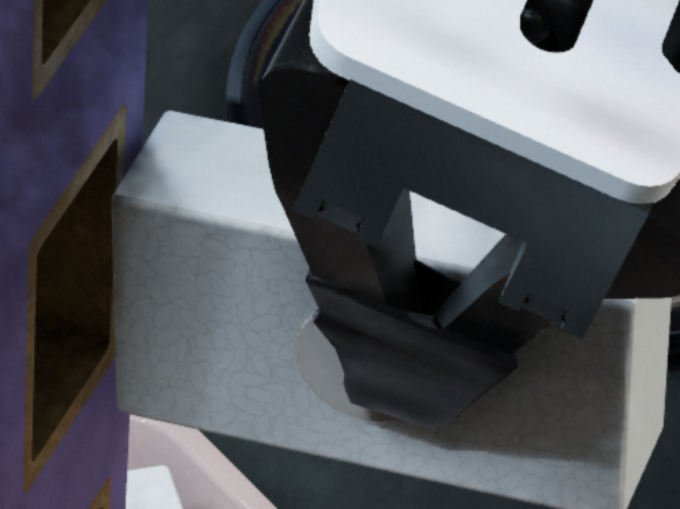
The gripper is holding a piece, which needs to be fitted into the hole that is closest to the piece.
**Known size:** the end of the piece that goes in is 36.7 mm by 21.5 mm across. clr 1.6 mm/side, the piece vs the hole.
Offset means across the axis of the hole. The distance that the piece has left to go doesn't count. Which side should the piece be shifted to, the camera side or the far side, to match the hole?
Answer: The camera side, 12 mm.
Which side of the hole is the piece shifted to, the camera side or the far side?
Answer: The far side, 12 mm.
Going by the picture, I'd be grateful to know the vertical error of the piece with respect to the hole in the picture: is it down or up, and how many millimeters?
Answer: Up, 8 mm
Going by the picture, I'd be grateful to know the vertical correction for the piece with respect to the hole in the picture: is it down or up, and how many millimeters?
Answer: Down, 8 mm
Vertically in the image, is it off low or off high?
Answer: High
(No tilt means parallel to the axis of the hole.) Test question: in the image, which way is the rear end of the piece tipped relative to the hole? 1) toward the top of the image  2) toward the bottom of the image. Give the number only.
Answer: 1
